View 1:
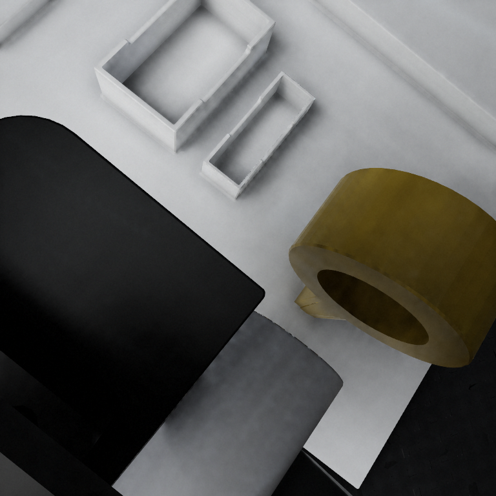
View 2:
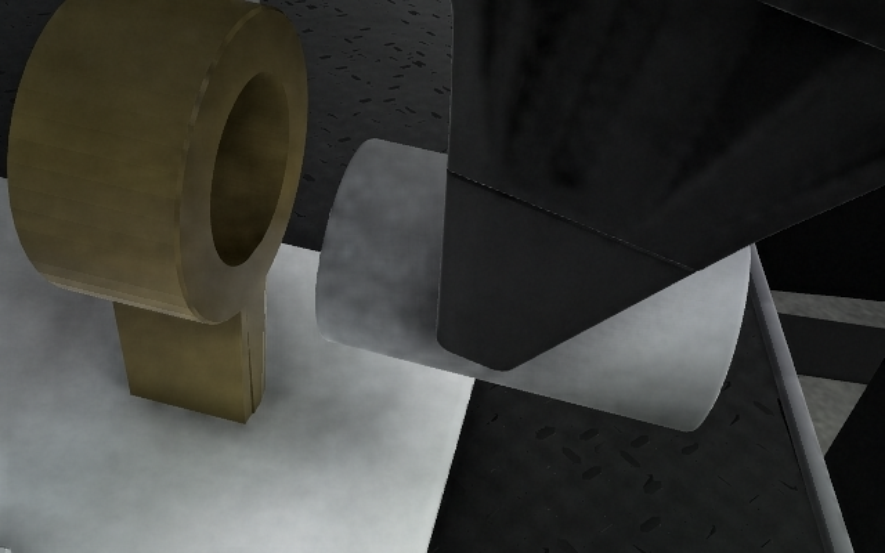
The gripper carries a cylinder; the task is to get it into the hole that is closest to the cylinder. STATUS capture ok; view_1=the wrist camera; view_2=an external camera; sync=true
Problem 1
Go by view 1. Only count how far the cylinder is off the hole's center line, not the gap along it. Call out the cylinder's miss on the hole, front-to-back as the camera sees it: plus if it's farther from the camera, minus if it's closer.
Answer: -2 mm
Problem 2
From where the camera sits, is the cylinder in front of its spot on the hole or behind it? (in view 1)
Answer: in front
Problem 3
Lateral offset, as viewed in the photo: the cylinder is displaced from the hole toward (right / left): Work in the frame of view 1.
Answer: Left
